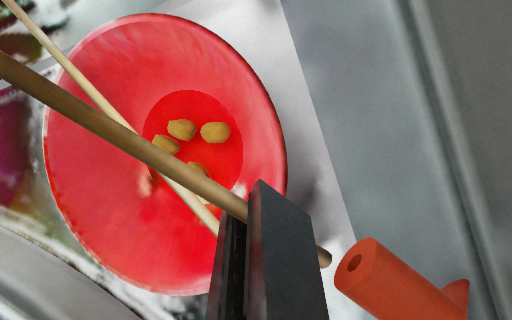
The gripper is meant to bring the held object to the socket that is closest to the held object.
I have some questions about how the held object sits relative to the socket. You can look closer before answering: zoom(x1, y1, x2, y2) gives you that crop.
zoom(300, 220, 400, 320)
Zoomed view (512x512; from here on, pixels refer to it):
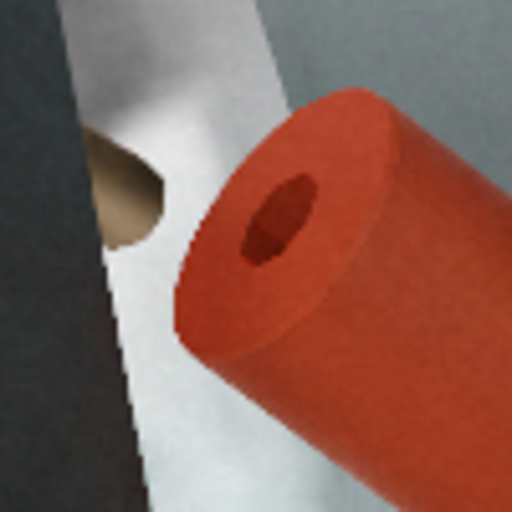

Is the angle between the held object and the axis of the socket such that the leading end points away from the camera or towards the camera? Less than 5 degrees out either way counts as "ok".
away

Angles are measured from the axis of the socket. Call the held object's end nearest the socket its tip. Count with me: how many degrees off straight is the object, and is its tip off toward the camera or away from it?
17.3 degrees, away from the camera.

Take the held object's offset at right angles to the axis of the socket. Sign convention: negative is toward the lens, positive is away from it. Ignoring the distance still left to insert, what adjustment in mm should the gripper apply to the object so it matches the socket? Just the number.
-4

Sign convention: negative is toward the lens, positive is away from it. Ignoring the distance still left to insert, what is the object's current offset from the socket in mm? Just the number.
4
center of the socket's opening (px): (278, 219)
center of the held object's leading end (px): (141, 213)
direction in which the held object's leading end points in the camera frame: [0.74, 0.50, 0.46]
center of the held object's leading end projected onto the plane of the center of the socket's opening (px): (214, 268)
